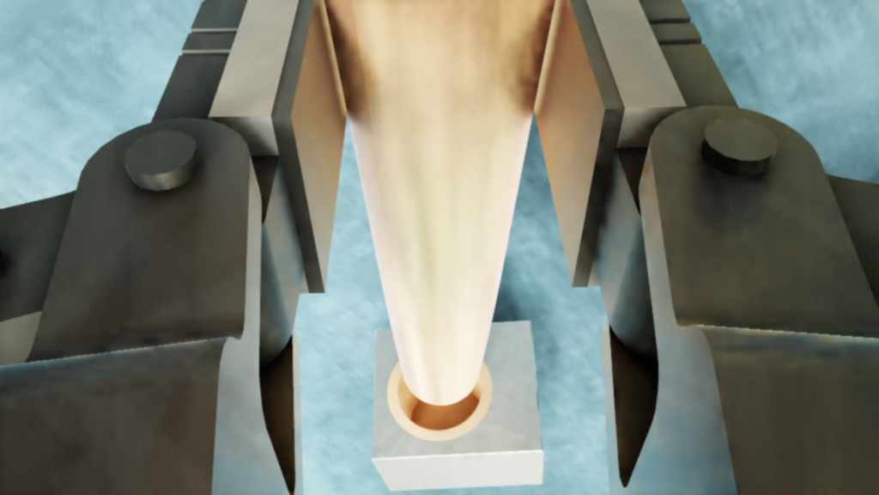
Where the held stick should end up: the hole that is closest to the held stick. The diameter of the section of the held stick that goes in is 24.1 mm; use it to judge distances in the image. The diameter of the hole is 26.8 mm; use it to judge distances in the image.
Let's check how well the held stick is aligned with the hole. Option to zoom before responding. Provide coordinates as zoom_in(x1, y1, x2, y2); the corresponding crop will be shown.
zoom_in(270, 145, 620, 495)
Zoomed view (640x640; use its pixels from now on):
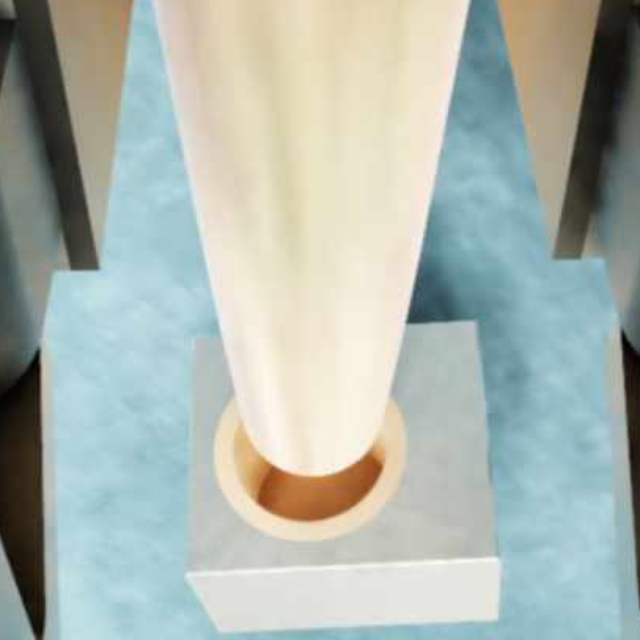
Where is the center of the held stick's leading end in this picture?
(312, 406)
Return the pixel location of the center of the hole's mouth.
(309, 446)
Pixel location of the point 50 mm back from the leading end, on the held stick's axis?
(312, 304)
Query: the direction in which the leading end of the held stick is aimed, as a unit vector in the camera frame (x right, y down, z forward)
[0.00, 0.41, 0.91]
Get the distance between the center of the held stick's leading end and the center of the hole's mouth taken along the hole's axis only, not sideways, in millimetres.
15.5 mm
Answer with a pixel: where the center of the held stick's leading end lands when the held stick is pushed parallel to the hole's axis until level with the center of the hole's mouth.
(321, 442)
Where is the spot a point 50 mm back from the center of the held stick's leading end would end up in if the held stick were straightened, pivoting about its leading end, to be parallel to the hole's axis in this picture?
(273, 254)
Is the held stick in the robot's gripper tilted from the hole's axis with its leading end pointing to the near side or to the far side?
far side
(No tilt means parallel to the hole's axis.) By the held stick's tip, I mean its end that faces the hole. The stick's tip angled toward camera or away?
away
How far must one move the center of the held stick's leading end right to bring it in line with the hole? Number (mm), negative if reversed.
-2.2
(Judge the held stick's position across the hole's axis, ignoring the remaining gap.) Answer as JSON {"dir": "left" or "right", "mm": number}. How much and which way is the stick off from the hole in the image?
{"dir": "right", "mm": 2.2}
